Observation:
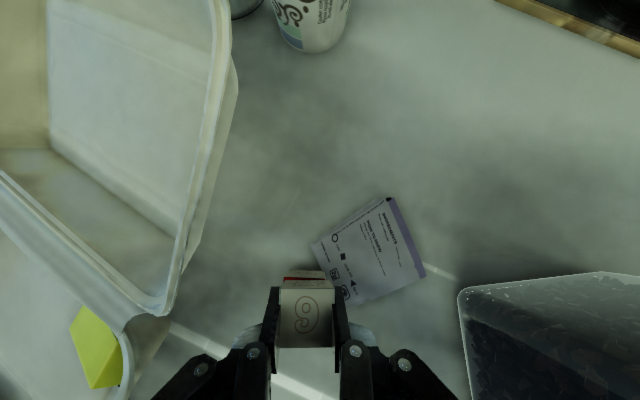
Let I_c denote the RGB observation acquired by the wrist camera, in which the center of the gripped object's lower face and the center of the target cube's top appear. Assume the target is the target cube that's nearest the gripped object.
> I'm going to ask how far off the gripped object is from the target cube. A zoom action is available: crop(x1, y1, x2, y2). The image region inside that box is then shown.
crop(260, 240, 360, 340)
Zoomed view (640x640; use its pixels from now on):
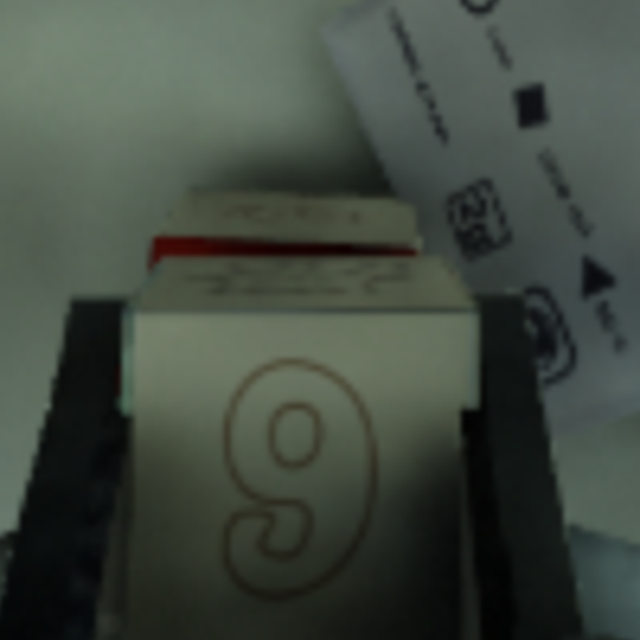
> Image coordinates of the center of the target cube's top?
[279, 385]
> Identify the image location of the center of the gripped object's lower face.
[303, 408]
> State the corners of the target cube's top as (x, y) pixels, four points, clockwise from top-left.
[149, 234], [422, 245], [412, 538], [133, 528]
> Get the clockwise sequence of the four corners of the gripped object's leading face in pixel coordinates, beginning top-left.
[160, 256], [449, 255], [451, 564], [151, 567]
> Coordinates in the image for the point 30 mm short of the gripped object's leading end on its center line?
[299, 496]
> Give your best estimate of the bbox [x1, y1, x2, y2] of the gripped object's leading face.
[151, 255, 451, 567]
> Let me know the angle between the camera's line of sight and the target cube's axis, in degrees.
16°
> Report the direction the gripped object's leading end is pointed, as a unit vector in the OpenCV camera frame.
[-0.04, 0.19, 0.98]
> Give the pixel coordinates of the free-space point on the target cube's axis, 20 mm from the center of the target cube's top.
[266, 449]
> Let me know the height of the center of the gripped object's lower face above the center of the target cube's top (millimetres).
6.8 mm
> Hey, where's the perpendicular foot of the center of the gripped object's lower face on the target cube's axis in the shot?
[275, 405]
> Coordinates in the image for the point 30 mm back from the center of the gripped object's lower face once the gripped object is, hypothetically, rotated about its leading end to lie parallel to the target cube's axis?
[287, 523]
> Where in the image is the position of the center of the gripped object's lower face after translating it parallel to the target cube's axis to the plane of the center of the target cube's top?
[306, 388]
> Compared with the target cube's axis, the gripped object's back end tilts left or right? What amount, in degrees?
right, 1°
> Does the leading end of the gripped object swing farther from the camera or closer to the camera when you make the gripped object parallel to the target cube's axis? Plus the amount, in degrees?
closer, 4°
